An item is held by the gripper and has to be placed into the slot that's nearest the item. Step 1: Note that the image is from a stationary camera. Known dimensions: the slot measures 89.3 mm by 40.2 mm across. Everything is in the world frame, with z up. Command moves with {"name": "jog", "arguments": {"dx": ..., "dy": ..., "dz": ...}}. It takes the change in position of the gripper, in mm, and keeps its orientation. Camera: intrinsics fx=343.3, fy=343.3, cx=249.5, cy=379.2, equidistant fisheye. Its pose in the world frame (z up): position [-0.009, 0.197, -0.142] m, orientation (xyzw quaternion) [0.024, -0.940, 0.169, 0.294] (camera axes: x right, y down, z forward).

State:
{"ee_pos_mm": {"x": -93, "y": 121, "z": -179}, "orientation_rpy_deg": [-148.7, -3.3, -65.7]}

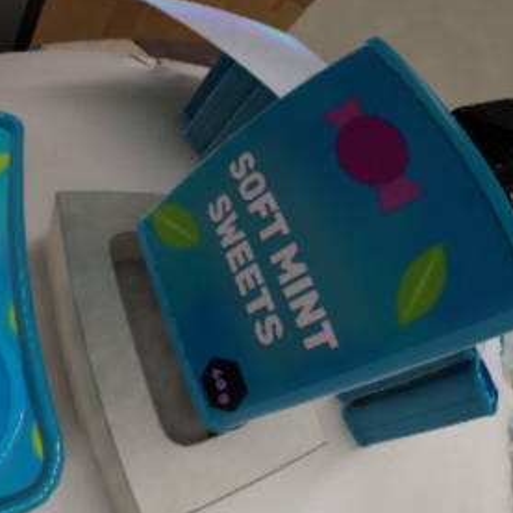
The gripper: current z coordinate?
-179 mm

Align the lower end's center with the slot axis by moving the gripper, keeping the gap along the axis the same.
{"name": "jog", "arguments": {"dx": 5, "dy": 0, "dz": 0}}

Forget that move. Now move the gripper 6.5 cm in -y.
{"name": "jog", "arguments": {"dx": 0, "dy": -65, "dz": 0}}
